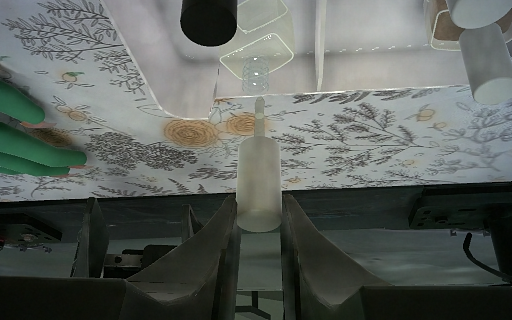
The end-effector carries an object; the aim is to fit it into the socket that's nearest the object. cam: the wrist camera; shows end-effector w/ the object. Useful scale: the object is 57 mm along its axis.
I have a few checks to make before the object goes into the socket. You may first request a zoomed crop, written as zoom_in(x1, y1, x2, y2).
zoom_in(180, 40, 310, 170)
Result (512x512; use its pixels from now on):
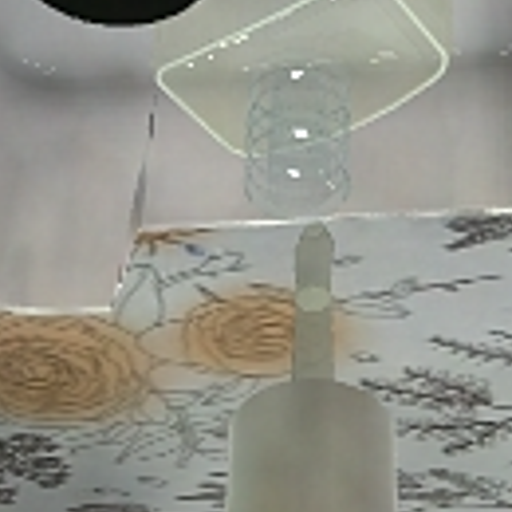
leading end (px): (314, 228)
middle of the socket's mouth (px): (296, 193)
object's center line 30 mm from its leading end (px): (311, 455)
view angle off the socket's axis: 52°
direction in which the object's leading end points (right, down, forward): [0.01, -0.79, 0.61]
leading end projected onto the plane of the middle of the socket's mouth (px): (315, 182)
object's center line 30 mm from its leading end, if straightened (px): (308, 484)
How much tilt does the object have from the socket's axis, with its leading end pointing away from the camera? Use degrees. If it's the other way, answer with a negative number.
9
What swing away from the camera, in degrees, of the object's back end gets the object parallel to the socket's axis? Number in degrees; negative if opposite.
9
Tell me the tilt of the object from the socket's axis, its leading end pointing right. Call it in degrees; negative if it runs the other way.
0
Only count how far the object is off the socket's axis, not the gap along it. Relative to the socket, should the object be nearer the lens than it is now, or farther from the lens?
Farther
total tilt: 9°
